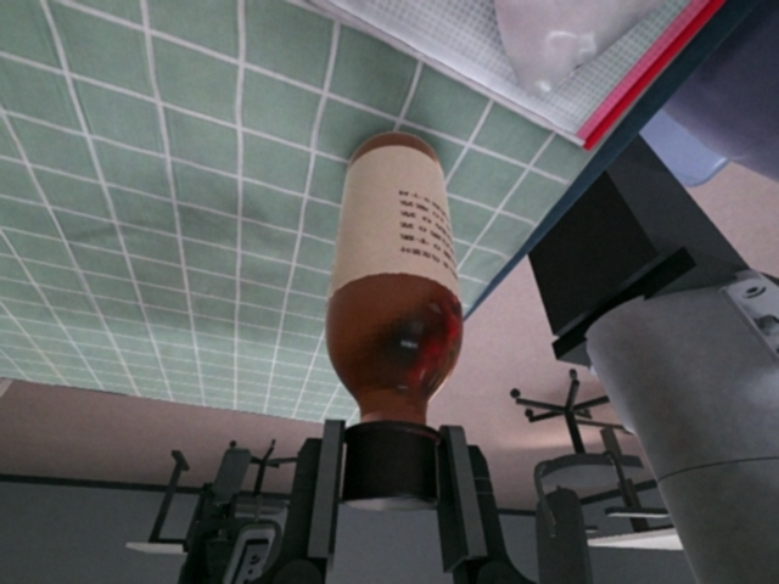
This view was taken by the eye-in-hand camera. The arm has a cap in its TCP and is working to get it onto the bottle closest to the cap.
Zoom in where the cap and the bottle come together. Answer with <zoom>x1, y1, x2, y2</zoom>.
<zoom>320, 350, 510, 540</zoom>
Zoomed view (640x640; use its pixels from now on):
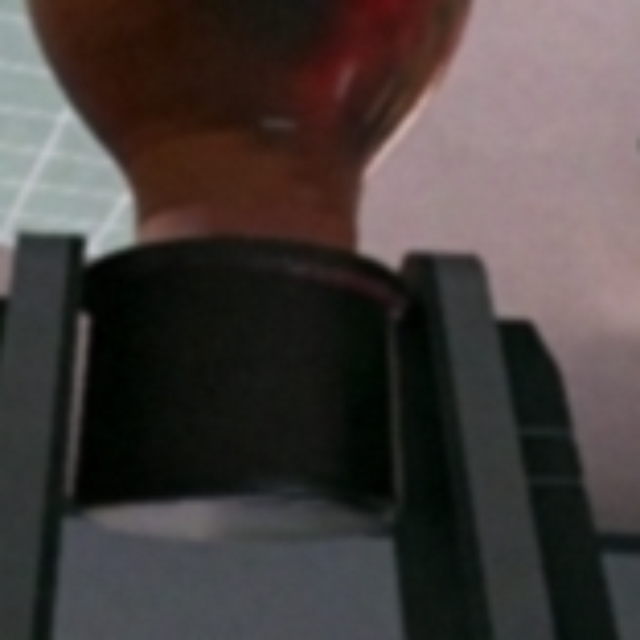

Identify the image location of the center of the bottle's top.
x=246, y=243

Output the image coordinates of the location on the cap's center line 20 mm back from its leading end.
x=236, y=511

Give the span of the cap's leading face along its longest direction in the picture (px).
329 px

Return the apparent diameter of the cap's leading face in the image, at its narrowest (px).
96 px

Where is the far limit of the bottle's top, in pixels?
x=245, y=281

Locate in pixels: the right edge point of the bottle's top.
x=360, y=245

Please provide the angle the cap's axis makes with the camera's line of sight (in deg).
74°

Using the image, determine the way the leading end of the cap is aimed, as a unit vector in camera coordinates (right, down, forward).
[0.02, -0.80, 0.60]

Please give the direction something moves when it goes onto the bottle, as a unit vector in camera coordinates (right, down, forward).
[0.01, -0.78, 0.63]

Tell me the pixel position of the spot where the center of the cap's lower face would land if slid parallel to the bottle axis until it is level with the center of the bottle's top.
x=242, y=194

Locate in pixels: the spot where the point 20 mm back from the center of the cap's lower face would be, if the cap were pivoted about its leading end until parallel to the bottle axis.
x=238, y=510

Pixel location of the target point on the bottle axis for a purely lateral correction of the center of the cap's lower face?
x=245, y=331

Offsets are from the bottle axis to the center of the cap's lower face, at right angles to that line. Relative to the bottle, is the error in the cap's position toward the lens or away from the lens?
Toward the lens

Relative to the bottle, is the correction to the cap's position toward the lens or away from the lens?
Away from the lens

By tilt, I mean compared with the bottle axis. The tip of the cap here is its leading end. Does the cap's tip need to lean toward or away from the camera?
It needs to lean away from the camera.

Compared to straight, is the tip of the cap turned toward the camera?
Yes

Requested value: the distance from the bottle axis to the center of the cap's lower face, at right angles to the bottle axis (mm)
15.0 mm
